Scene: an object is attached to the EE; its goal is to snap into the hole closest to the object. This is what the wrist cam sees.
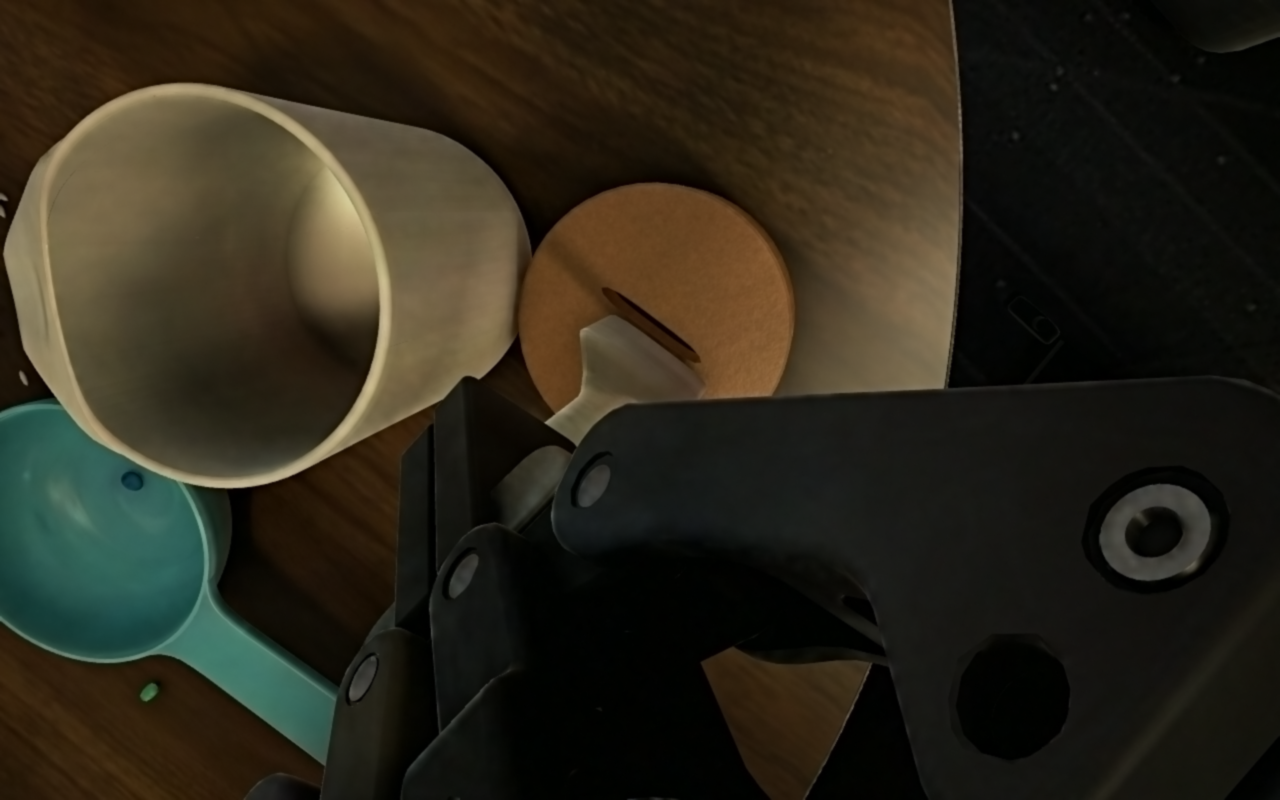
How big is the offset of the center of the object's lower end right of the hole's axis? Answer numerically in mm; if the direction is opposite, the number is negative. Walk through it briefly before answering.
Leading end at [658, 351], hole at [651, 325]
Gap along the axis ≈ 2.1 mm
Pushed straight in, it lands at [659, 350]
Its miss has a component of 8.9 px right
Scale that way ≈ 3.81 px/mm
Offset = 8.9 / 3.81 = 2.3 mm
Answer: 2.3
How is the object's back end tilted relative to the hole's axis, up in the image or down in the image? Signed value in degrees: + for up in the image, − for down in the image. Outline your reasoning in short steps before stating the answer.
Leading end at [658, 351]
50 mm back along its center line: [616, 389]
If it were straight, that would be at [619, 385]
The difference has a component of 3.4 px down in the image
At about 4.76 px/mm, that's 3.4 / 4.76 = 0.7 mm
Its back end leans asin(0.7 / 50) = 1° that way, so its leading end points up in the image
Answer: -1
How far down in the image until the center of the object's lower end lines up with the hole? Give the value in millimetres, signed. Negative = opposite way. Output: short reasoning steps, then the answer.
Leading end at [658, 351], hole at [651, 325]
Gap along the axis ≈ 2.1 mm
Pushed straight in, it lands at [659, 350]
Its miss has a component of 25.1 px down in the image
Scale that way ≈ 3.84 px/mm
Offset = 25.1 / 3.84 = 6.5 mm
Answer: -6.5
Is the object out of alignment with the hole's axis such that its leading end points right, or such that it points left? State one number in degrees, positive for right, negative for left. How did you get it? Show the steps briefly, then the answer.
Leading end at [658, 351]
50 mm back along its center line: [616, 389]
If it were straight, that would be at [619, 385]
The difference has a component of 2.8 px left
At about 4.74 px/mm, that's 2.8 / 4.74 = 0.6 mm
Its back end leans asin(0.6 / 50) = 1° that way, so its leading end points right
Answer: 1
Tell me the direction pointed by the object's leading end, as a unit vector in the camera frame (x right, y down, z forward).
[0.19, -0.21, 0.96]
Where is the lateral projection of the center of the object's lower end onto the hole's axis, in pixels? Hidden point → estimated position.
[649, 325]
